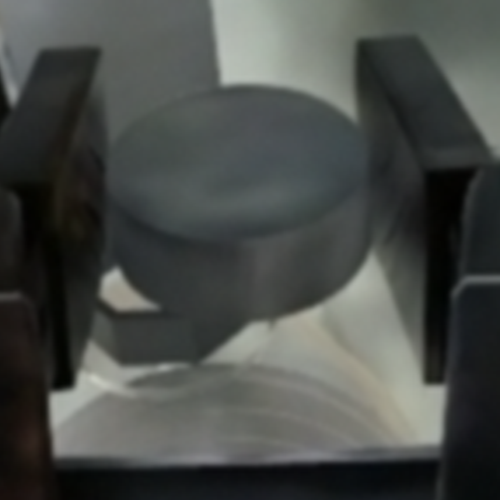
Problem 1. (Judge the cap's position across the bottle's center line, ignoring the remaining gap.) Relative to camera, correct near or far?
Far
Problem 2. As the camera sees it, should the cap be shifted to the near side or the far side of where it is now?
the far side
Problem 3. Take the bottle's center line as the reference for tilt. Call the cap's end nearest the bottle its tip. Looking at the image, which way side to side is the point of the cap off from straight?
Left
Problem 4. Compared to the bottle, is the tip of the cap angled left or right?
Left.
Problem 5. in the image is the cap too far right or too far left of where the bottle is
too far right
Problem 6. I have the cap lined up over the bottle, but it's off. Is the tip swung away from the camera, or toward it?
Toward the camera.
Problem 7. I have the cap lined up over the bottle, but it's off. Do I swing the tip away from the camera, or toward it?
Away from the camera.
